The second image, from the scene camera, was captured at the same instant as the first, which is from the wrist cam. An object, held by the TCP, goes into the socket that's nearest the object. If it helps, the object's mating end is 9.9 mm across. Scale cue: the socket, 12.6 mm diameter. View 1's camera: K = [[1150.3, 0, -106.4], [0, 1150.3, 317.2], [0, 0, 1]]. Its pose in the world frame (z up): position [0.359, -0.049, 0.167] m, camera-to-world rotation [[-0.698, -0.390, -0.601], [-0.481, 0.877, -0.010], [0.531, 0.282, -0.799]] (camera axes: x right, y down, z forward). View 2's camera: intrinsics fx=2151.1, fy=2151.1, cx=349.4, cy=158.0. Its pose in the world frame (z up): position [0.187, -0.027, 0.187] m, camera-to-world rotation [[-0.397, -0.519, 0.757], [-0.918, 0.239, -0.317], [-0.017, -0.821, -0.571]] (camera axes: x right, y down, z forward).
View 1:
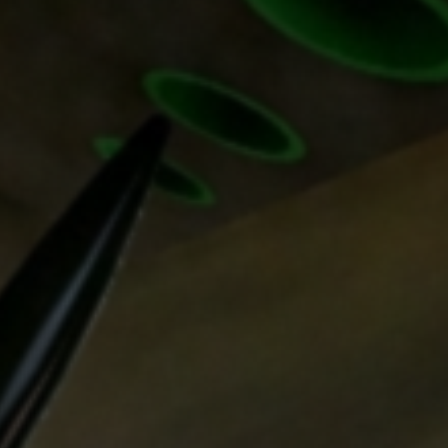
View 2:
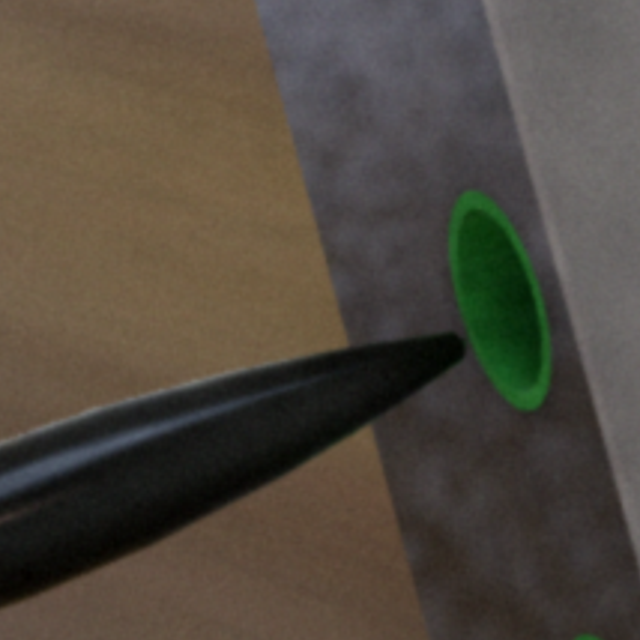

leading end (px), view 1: x=165, y=114
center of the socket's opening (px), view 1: x=221, y=117
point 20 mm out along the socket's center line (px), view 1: x=111, y=319
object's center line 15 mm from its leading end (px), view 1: x=76, y=259
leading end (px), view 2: x=465, y=342
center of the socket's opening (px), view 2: x=498, y=300
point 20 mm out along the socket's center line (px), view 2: x=215, y=383
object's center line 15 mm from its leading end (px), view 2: x=263, y=422
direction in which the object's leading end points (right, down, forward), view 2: [0.90, -0.33, 0.28]
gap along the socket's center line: 1 mm
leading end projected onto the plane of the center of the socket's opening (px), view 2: x=484, y=337
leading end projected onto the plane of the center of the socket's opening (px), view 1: x=173, y=100
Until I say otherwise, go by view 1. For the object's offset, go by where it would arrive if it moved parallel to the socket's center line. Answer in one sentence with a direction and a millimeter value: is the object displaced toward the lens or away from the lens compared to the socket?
It is displaced 2 mm away from the lens.
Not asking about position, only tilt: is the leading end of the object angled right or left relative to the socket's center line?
right
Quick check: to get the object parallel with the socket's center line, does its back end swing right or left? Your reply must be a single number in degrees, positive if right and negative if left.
3
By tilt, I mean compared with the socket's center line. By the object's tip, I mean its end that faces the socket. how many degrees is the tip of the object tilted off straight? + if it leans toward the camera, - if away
+5°
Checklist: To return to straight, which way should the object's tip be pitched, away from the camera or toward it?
The tip should be pitched 5° away from the camera.
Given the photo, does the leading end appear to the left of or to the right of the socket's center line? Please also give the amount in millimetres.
4 mm left
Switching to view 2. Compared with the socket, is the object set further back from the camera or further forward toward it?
Further back
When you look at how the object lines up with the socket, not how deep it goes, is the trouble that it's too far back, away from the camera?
Yes
